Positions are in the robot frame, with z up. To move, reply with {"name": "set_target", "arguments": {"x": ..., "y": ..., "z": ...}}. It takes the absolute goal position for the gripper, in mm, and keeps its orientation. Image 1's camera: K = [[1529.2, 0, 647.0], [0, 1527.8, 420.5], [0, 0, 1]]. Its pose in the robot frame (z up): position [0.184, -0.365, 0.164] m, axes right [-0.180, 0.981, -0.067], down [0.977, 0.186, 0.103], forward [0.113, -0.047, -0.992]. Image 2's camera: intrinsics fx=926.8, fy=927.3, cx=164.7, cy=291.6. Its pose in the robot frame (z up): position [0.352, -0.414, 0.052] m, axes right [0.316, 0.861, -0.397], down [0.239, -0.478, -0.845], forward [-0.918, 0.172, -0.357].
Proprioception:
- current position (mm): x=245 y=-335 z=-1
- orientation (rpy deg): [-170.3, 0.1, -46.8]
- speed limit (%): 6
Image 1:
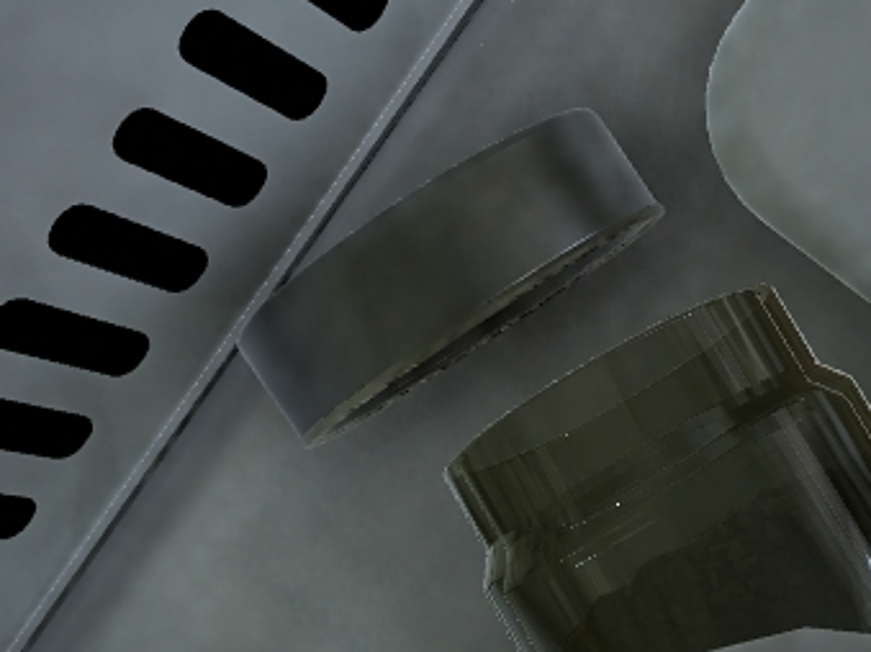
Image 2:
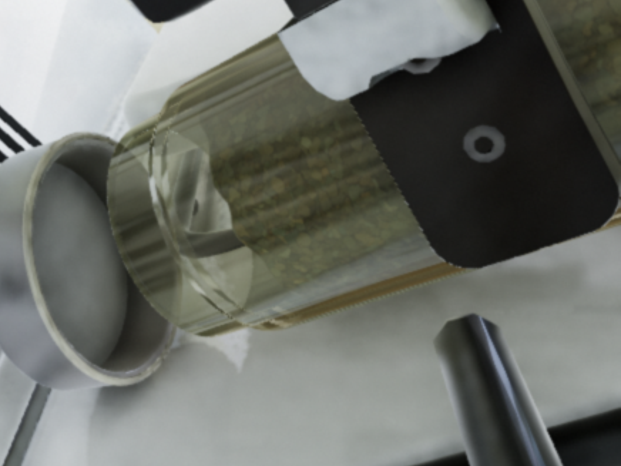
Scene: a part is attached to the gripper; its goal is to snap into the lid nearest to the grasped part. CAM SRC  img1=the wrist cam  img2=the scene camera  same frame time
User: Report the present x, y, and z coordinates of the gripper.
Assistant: x=245 y=-335 z=-1

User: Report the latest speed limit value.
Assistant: 6%
